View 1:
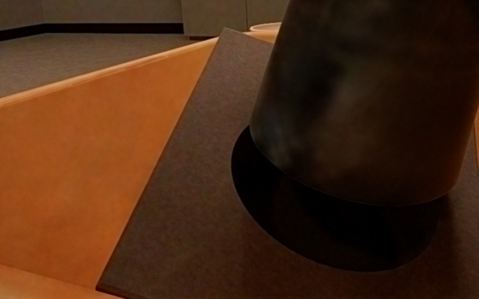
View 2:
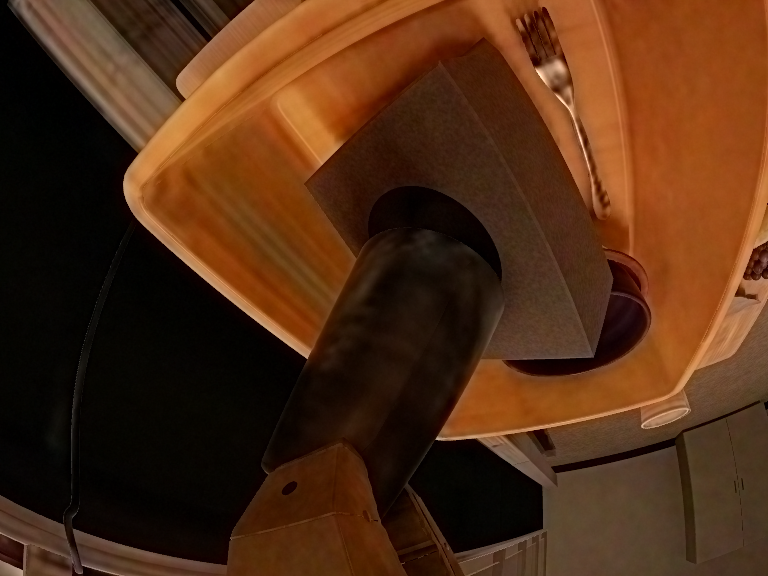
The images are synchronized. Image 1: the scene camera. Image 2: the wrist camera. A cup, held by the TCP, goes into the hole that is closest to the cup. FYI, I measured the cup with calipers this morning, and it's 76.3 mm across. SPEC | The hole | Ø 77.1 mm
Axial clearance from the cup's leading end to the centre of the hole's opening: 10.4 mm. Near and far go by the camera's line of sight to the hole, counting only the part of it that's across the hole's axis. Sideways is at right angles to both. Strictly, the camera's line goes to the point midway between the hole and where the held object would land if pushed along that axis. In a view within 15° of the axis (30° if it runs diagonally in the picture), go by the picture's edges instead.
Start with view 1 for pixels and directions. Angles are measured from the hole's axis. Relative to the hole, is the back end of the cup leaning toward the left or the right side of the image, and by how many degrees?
Toward the left side, 9 degrees
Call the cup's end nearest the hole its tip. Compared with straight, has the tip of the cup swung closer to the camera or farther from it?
closer
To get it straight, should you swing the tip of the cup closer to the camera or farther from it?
farther
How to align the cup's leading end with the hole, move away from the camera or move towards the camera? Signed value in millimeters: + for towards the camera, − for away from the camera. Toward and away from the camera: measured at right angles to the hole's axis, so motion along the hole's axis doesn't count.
11.6
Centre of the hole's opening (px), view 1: [335, 179]
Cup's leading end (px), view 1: [352, 140]
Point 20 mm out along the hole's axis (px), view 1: [355, 141]
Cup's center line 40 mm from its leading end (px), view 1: [383, 37]
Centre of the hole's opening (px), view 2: [428, 257]
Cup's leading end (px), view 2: [428, 288]
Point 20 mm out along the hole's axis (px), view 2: [406, 280]
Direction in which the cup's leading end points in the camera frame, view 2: [0.42, -0.71, 0.56]
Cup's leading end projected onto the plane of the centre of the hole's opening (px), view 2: [438, 276]
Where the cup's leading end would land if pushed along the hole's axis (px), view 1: [343, 159]
